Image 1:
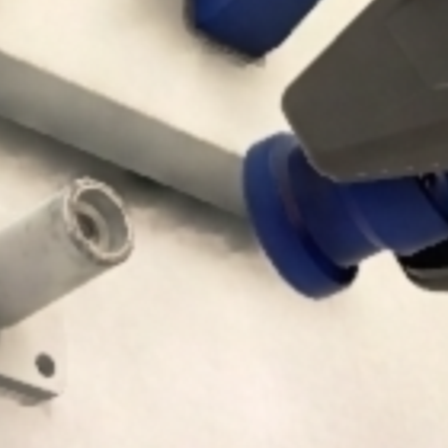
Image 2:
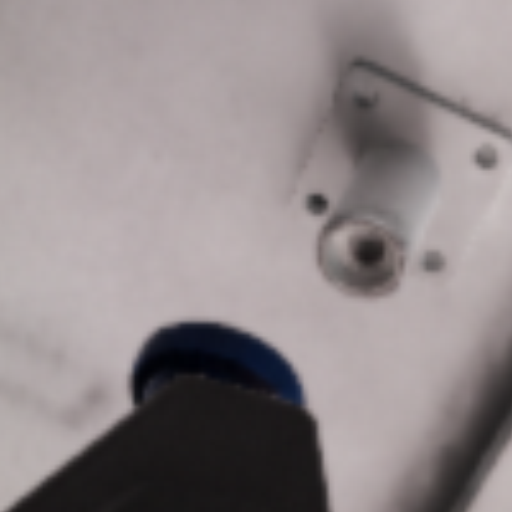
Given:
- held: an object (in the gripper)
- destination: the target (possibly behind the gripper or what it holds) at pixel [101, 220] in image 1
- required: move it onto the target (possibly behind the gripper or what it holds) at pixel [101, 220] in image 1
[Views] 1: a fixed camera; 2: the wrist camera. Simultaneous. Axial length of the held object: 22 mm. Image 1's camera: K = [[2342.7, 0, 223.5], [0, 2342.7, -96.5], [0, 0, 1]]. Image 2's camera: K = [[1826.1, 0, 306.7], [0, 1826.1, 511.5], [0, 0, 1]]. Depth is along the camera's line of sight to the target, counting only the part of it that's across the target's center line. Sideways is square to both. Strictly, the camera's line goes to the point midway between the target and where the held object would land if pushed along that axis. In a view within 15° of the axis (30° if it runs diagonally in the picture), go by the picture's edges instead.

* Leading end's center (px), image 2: (223,379)

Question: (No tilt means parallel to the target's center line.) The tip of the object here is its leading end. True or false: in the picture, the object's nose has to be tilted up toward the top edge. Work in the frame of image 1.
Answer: False

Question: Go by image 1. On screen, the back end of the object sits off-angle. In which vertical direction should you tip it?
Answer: Up

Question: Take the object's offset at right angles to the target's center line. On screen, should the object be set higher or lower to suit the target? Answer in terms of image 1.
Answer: higher

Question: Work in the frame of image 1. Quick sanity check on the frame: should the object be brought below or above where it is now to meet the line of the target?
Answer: Above
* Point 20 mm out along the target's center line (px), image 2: (302,380)

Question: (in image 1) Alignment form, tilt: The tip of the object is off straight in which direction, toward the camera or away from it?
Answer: The tip is off straight by 15° toward the camera.
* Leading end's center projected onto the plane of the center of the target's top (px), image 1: (152,298)
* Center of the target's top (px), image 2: (361,259)
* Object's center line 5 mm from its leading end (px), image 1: (335,199)
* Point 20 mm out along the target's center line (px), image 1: (257,125)
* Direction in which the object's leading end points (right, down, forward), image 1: [-0.84, 0.43, 0.34]
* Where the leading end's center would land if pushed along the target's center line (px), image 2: (277,280)
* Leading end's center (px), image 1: (284,222)

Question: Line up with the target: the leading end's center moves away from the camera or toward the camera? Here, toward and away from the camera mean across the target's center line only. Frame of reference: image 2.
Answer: Toward

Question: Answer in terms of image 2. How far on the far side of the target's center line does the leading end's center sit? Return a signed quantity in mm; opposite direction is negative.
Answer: 5.9
